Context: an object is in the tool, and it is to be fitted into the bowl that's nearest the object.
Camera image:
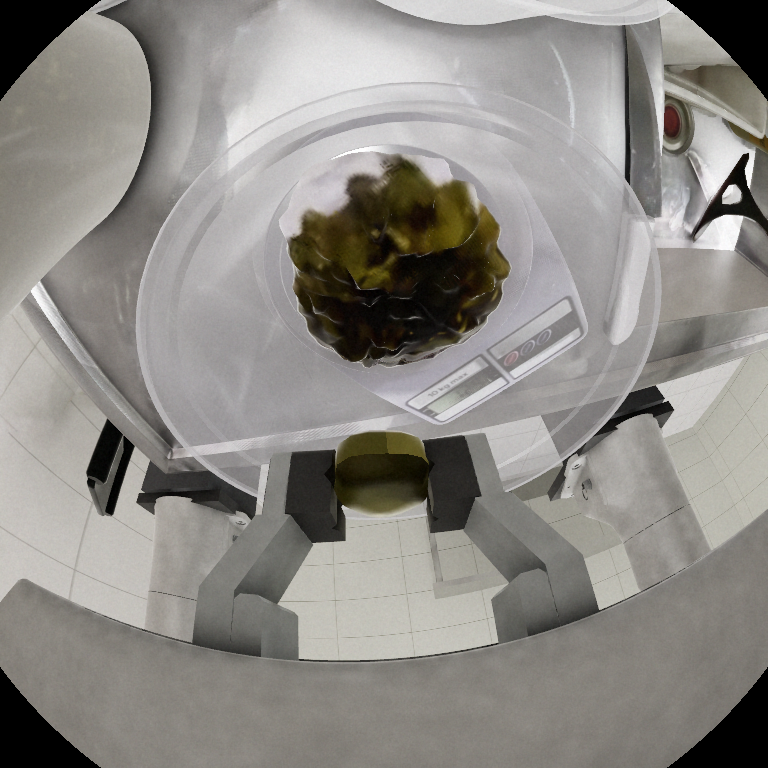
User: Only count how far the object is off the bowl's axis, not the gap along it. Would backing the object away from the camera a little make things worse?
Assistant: No
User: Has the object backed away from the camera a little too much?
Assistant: No
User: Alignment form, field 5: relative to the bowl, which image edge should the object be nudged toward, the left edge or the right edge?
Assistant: Right edge
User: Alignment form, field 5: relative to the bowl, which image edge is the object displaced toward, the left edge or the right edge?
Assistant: Left edge
